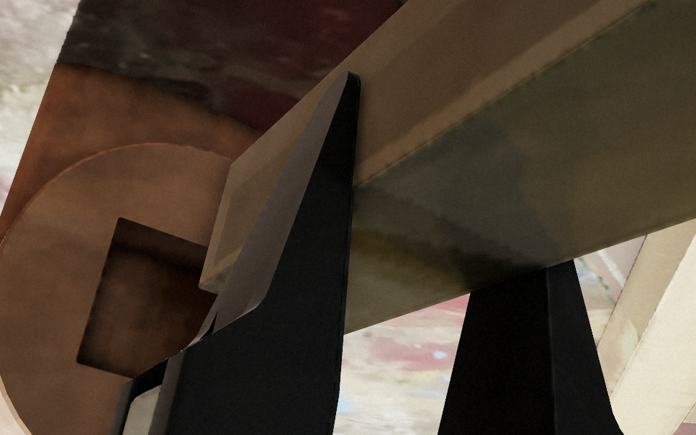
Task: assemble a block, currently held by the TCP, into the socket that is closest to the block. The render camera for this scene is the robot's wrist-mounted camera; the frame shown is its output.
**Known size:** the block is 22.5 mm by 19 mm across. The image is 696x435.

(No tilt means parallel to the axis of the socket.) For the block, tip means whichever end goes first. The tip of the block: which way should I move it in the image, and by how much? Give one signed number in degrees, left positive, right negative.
2°
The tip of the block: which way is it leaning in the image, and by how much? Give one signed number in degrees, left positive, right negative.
-2°
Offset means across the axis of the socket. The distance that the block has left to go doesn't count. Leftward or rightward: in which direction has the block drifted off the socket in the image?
Rightward
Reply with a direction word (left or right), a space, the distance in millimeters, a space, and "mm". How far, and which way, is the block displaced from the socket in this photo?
right 8.4 mm
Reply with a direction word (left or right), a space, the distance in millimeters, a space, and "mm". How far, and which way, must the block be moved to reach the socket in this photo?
left 8.4 mm
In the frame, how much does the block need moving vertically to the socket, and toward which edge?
5.7 mm, toward the bottom edge
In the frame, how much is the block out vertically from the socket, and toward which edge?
5.7 mm, toward the top edge
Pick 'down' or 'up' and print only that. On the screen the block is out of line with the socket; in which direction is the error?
up
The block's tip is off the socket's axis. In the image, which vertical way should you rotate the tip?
Down
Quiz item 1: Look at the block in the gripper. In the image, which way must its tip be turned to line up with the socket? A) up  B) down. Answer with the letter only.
B
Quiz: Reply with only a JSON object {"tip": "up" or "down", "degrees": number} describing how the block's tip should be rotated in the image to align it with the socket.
{"tip": "down", "degrees": 2}
